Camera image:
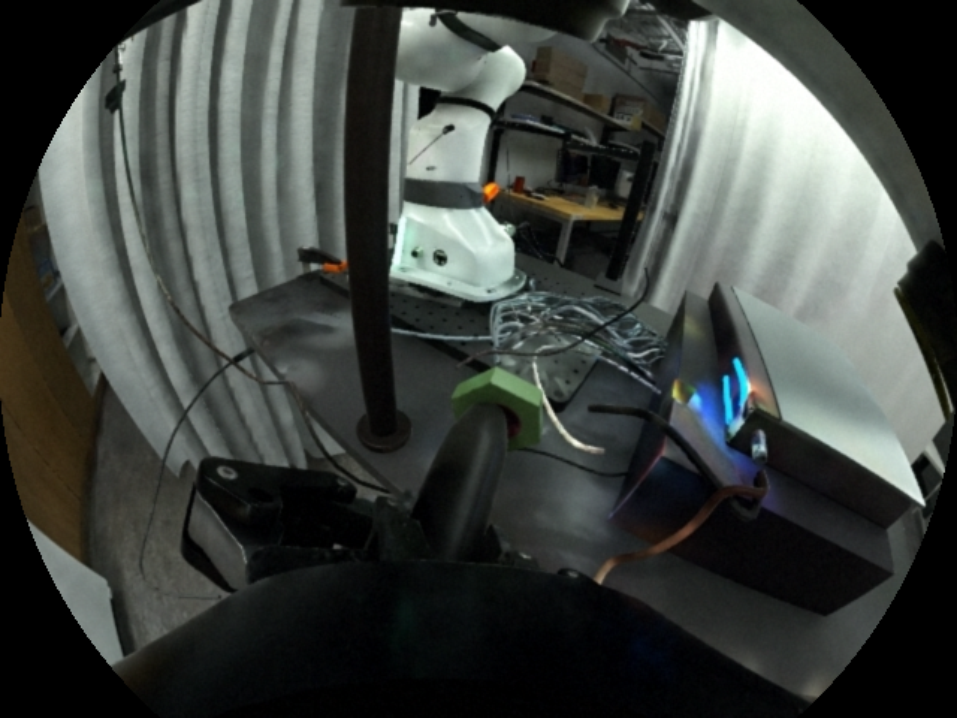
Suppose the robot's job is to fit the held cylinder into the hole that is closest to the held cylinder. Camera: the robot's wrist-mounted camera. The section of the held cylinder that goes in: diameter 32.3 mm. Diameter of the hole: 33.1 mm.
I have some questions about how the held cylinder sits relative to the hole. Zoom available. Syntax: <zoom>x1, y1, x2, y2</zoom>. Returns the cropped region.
<zoom>350, 320, 640, 610</zoom>
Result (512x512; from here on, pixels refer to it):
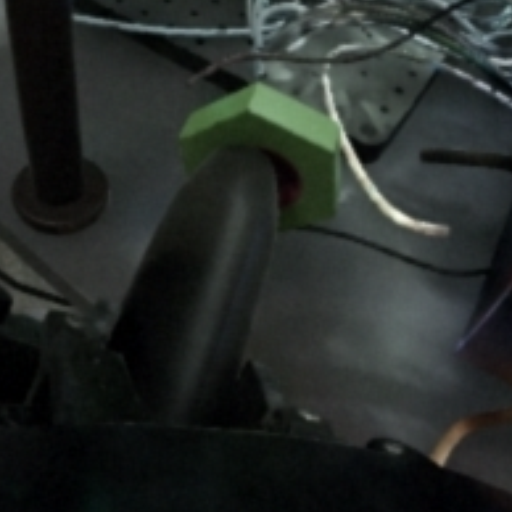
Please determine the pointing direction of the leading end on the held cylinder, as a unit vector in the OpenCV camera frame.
[0.26, -0.54, 0.80]
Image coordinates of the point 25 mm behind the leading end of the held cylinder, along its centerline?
(224,215)
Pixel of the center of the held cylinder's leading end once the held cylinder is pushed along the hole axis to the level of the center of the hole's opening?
(243,163)
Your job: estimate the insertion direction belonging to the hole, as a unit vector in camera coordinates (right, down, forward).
[0.27, -0.55, 0.79]
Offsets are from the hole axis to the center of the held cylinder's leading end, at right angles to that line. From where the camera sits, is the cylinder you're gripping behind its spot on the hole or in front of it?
In front
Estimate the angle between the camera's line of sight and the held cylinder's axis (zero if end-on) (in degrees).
45
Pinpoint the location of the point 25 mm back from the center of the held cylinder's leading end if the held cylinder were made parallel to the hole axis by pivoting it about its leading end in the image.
(224,215)
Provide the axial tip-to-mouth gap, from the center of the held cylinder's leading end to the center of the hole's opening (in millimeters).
2
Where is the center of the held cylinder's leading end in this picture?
(242,167)
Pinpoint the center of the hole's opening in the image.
(257,180)
